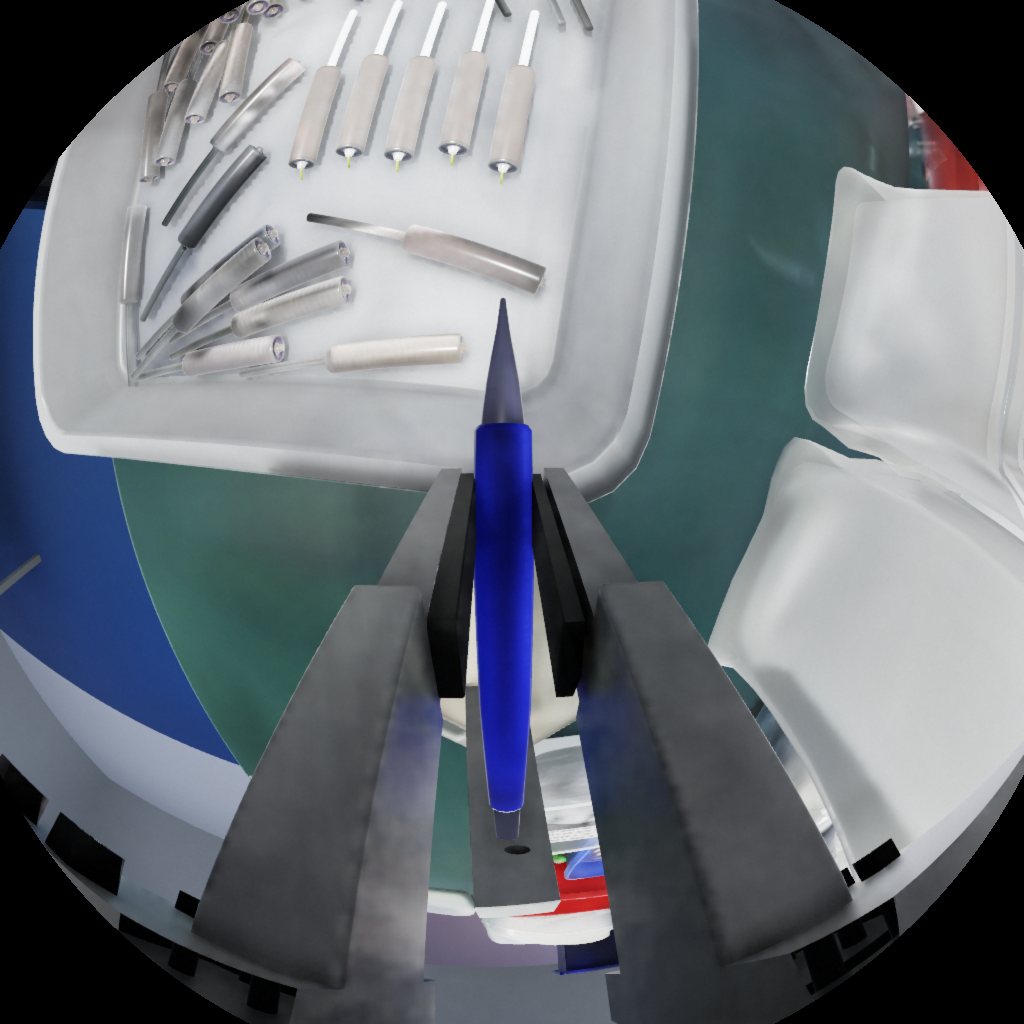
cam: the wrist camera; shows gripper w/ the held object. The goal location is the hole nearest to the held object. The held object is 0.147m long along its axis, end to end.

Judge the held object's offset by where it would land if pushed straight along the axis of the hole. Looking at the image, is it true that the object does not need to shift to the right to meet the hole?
No

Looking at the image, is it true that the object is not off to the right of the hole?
Yes

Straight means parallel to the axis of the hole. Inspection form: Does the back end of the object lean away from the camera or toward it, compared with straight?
The back end leans 14.0° away from the camera.

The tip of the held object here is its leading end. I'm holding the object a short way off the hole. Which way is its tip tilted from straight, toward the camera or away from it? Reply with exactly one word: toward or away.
toward
